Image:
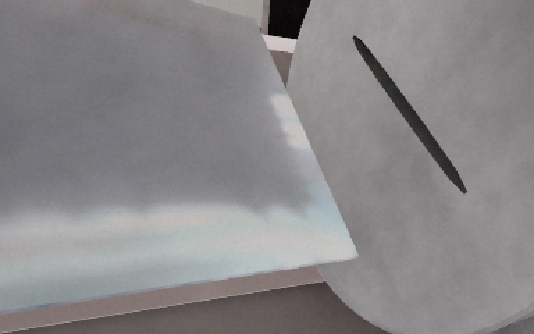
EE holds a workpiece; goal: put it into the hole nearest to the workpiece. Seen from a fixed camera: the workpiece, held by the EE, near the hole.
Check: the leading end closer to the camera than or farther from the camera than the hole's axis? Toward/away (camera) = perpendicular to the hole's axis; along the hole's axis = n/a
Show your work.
Leading end at (298, 121), hole at (402, 104)
Gap along the axis ≈ 26.1 mm
Pushed straight in, it lands at (416, 142)
Its miss has a component of 20.8 px closer to the camera
Scale that way ≈ 3.51 px/mm
Offset = 20.8 / 3.51 = 5.9 mm
Answer: Closer
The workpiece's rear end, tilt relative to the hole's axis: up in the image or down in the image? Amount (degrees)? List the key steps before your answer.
Leading end at (298, 121)
30 mm back along its center line: (29, 91)
If it were straight, that would be at (30, 74)
The difference has a component of 18.5 px down in the image
At about 10.03 px/mm, that's 18.5 / 10.03 = 1.8 mm
Its rear end leans asin(1.8 / 30) = 3° that way, so its leading end points up in the image
Answer: Down, 3°
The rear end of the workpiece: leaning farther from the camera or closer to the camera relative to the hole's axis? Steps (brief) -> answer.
Leading end at (298, 121)
30 mm back along its center line: (29, 91)
If it were straight, that would be at (30, 74)
The difference has a component of 1.6 px farther from the camera
At about 1.6 px/mm, that's 1.6 / 1.6 = 1.0 mm
Its rear end leans asin(1.0 / 30) = 2° that way, so its leading end points closer to the camera
Answer: Farther
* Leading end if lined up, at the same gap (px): (286, 74)
